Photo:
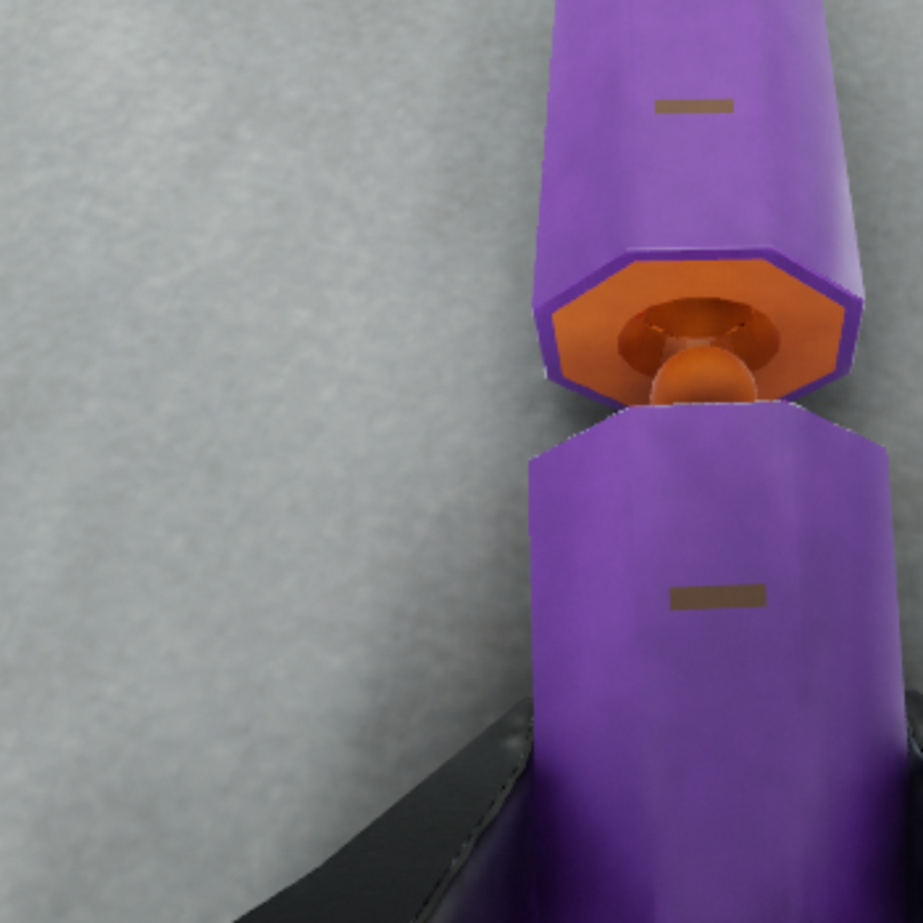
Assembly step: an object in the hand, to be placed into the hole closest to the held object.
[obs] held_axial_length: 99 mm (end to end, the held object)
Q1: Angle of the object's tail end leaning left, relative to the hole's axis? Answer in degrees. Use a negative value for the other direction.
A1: -1
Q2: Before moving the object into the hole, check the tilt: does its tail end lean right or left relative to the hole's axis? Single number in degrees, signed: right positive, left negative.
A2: +1
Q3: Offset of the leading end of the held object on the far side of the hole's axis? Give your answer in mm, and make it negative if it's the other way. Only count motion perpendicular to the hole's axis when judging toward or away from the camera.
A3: -1.9
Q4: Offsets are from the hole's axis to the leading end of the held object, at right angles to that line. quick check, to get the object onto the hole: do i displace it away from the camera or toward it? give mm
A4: away from the camera, 1.9 mm
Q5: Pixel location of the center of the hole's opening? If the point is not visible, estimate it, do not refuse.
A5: [699, 342]
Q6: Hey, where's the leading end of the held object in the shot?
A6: [702, 353]
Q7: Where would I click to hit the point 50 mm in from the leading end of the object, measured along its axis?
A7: [724, 843]
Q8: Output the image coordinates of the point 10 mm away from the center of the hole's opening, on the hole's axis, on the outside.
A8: [702, 425]
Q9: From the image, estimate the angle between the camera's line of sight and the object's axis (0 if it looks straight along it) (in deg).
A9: 60°
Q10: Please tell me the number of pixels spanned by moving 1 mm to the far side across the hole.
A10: 4.9
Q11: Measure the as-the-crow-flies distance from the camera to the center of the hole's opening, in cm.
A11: 14.3 cm
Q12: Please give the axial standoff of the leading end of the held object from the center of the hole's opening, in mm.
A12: 2.5 mm
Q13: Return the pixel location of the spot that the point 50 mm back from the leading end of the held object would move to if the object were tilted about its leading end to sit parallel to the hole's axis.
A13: [718, 842]
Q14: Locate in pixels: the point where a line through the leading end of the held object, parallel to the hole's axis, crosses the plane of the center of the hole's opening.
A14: [701, 332]
